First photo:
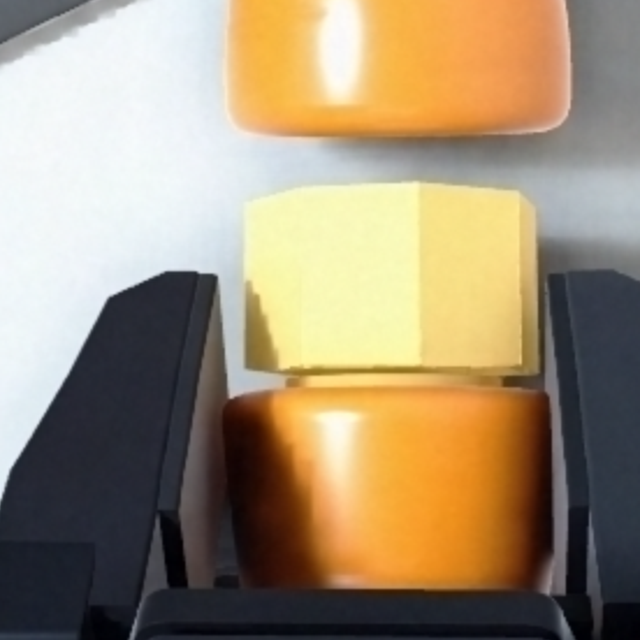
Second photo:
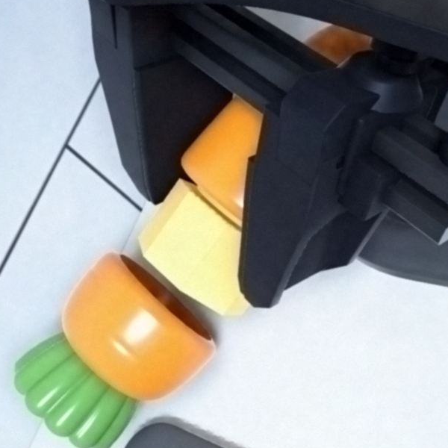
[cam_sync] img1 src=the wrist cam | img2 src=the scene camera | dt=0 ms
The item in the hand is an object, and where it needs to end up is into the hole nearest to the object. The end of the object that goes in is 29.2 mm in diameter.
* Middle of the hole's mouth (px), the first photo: [397, 132]
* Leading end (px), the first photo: [392, 204]
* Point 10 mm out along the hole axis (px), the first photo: [398, 225]
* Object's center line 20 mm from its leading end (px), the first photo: [393, 392]
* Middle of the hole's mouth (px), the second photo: [166, 297]
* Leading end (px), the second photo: [190, 276]
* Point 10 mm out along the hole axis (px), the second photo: [194, 268]
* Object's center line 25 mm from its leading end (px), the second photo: [252, 194]
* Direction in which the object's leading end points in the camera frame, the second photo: [-0.60, 0.76, 0.24]
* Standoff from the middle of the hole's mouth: 7.8 mm
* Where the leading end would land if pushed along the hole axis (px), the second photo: [168, 299]
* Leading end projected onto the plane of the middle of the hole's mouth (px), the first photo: [391, 132]
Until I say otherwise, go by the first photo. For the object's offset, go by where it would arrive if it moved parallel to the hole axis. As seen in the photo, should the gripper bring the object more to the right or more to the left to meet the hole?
It should bring it more to the right.
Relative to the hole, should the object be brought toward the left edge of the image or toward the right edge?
It should be brought toward the right edge.
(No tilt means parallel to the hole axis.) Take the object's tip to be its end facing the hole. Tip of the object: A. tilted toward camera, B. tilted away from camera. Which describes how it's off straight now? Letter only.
B
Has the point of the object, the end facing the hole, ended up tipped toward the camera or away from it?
Away from it
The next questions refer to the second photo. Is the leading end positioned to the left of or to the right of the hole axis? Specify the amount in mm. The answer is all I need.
Right, 0.6 mm
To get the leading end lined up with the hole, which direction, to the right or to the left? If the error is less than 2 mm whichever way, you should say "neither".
neither
